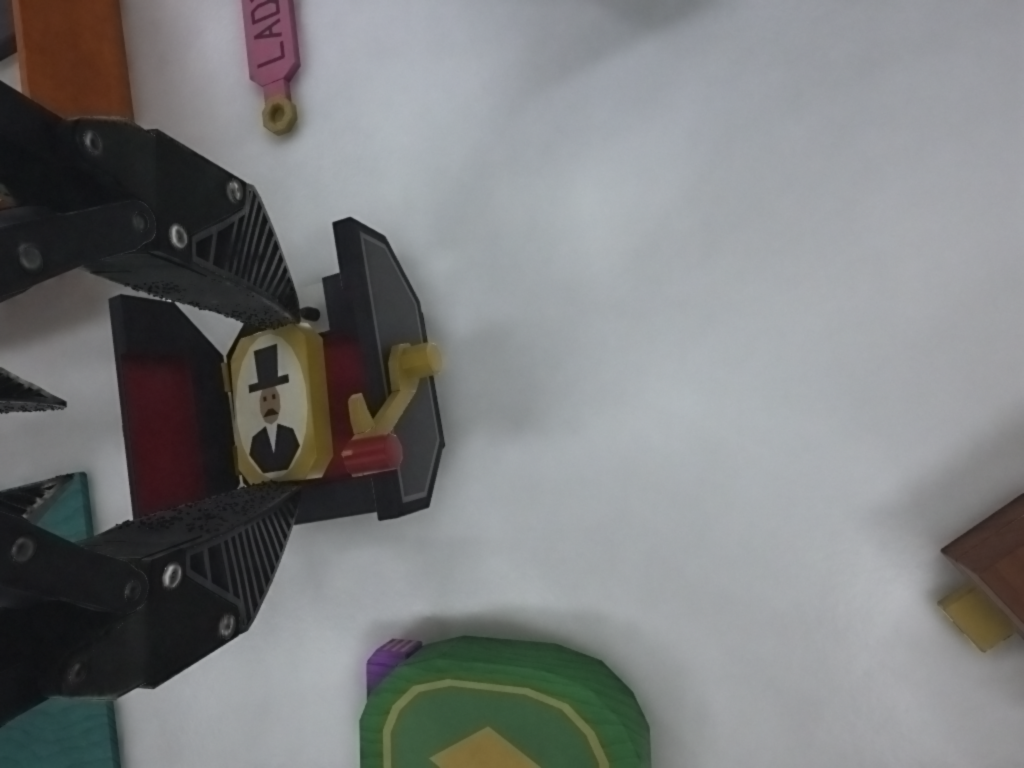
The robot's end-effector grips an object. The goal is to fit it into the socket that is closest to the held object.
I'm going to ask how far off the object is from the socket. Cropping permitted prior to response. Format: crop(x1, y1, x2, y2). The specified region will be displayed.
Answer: crop(160, 280, 420, 540)
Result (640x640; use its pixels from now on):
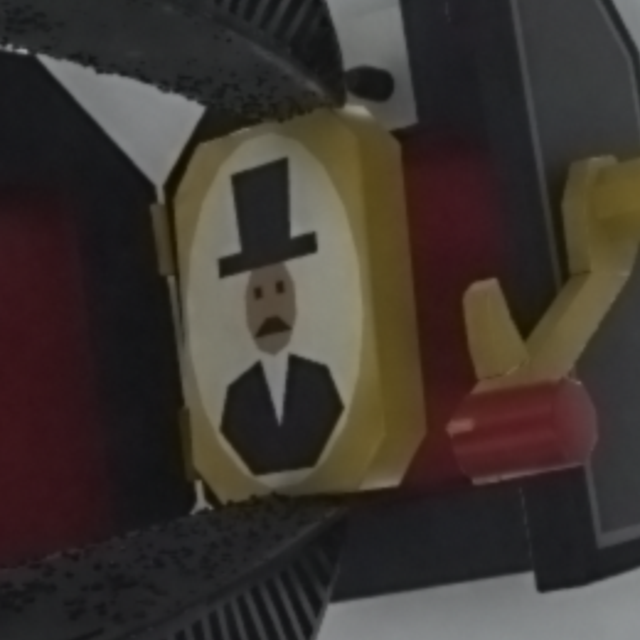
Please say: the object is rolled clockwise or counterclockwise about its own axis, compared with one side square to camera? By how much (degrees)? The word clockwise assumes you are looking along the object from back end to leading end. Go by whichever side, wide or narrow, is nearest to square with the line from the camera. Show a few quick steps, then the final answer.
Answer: Across its leading end, its midline runs from [302, 129] to [333, 494]
Square to the camera, that would run from [320, 125] to [314, 494]
So it's rolled about 9° counterclockwise
=> counterclockwise, 9°
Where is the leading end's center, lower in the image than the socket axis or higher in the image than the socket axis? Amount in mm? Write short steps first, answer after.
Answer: Leading end at [317, 309], socket at [395, 319]
Gap along the axis ≈ 18.9 mm
Pushed straight in, it lands at [405, 310]
Its miss has a component of 9.2 px up in the image
Scale that way ≈ 7.06 px/mm
Offset = 9.2 / 7.06 = 1.3 mm
=> higher, 1.3 mm
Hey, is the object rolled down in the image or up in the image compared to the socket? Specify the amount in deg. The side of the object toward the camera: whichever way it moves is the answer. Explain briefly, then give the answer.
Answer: Across its leading end, its midline runs from [302, 129] to [333, 494]
Matched to the socket, that would run from [297, 130] to [338, 493]
So it's rolled about 2° down in the image
=> down, 2°
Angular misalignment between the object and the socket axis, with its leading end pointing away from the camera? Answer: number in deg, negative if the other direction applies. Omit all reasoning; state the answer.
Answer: -14
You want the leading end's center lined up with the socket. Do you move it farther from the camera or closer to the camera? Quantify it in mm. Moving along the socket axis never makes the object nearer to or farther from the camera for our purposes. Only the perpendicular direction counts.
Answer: farther, 1.7 mm
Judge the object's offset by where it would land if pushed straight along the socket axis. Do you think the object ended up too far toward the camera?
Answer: Yes
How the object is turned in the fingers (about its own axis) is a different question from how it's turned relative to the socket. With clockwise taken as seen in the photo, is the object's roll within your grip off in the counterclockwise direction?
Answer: Yes
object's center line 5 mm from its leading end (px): [284, 309]
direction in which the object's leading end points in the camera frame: [0.54, 0.03, 0.84]
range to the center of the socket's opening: 22.8 cm
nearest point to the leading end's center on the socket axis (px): [306, 319]
